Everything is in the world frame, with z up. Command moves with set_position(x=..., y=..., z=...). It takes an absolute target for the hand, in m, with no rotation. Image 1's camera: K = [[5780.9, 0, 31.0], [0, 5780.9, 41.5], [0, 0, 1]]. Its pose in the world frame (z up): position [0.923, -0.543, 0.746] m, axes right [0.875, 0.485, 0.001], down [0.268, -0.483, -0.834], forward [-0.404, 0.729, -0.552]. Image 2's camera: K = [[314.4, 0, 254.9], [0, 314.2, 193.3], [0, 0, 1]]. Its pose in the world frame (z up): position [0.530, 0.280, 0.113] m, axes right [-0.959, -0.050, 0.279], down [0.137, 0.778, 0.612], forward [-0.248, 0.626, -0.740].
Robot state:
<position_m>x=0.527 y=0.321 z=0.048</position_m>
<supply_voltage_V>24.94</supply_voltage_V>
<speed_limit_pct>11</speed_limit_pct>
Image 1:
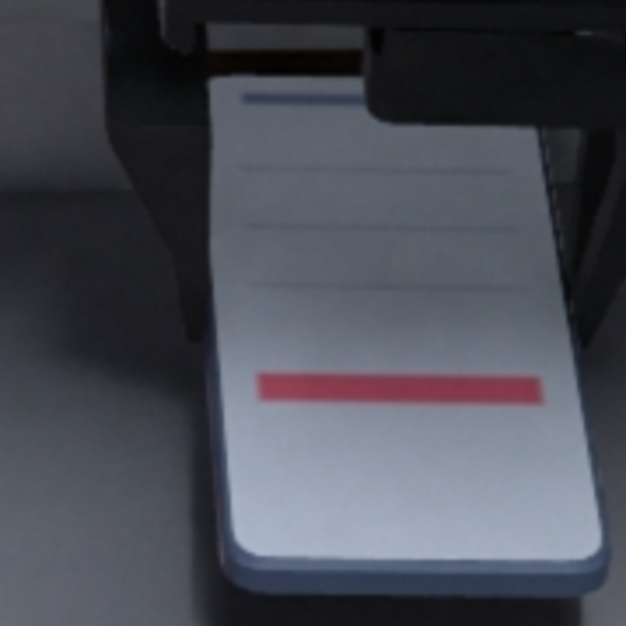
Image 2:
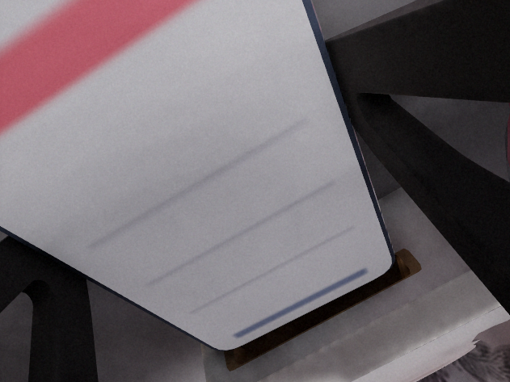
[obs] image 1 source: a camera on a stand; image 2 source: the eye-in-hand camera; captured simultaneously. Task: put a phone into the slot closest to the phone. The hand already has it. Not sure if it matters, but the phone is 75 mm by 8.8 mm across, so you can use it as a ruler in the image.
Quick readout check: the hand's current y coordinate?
0.321 m
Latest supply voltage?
24.94 V
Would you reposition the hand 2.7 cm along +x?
set_position(x=0.554, y=0.321, z=0.048)
